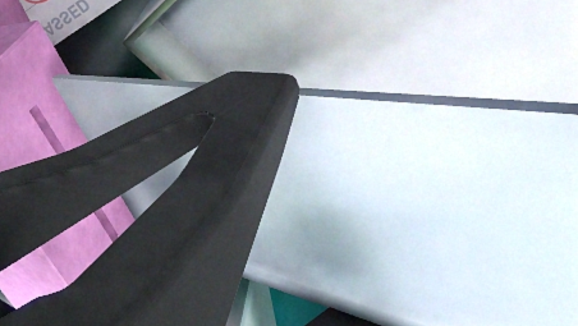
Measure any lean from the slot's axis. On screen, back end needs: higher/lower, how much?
Higher, 6°
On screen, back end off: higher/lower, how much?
Lower, 6°
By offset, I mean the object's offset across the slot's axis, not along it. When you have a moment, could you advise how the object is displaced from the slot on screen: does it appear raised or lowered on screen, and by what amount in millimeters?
Raised, 8.1 mm
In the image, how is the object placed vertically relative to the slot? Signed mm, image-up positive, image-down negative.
+8.1 mm
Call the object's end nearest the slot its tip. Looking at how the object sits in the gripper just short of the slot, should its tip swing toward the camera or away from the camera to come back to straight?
Its tip should swing 7° toward the camera.
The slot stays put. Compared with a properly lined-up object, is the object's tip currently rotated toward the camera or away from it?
The tip is rotated 7° away from the camera.
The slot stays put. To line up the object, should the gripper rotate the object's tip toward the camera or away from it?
Rotate the tip 7° toward the camera.
